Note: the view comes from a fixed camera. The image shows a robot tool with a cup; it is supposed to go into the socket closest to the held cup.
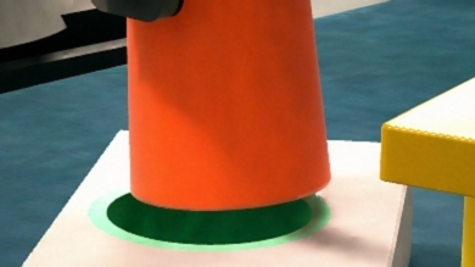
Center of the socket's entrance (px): (209, 211)
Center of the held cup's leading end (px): (230, 184)
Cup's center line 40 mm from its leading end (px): (219, 9)
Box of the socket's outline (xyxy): [107, 181, 312, 244]
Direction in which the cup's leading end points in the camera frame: [0.06, 0.96, 0.26]
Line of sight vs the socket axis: 72°
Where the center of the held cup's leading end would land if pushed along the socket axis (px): (230, 203)

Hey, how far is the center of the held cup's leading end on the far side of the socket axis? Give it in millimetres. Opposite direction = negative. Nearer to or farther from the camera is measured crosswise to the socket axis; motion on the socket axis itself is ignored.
5.9

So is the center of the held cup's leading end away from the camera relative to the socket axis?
Yes

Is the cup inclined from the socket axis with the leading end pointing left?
No

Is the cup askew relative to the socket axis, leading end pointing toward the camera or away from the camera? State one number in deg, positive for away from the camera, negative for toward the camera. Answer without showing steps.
-3
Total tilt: 5°
